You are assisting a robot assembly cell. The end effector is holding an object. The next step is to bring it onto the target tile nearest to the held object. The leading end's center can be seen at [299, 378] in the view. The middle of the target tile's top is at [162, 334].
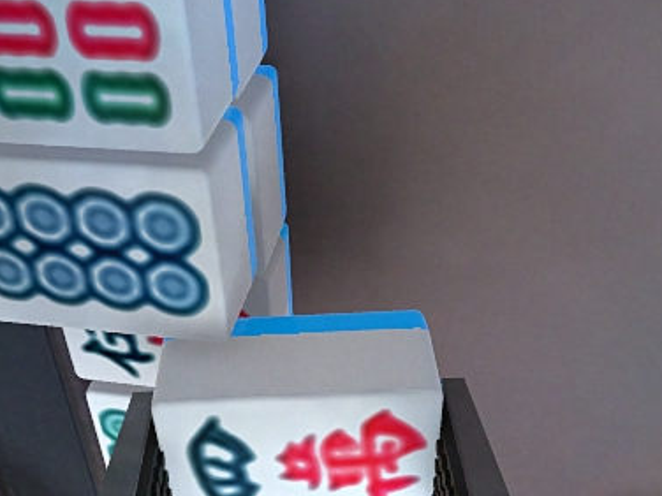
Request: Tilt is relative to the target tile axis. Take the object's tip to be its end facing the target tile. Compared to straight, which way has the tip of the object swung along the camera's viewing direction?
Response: Away from the camera

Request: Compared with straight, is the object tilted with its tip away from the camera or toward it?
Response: It's tilted with its tip away from the camera.

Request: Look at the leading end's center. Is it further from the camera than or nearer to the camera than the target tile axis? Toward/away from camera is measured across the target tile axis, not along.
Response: nearer

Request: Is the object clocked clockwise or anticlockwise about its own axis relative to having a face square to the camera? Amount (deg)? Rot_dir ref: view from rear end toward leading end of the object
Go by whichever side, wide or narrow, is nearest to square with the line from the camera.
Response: anticlockwise, 1.7°

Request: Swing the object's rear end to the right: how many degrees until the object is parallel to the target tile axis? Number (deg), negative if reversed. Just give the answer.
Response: -11.2

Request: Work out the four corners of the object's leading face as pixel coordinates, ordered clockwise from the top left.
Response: [167, 317], [422, 305], [414, 431], [191, 442]

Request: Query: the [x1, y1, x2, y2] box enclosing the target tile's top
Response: [38, 257, 276, 404]

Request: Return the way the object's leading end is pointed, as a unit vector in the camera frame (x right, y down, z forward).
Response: [-0.02, -0.63, 0.77]

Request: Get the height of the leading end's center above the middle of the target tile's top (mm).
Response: 11.5 mm

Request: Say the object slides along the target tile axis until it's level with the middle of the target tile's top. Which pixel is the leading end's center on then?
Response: [309, 343]
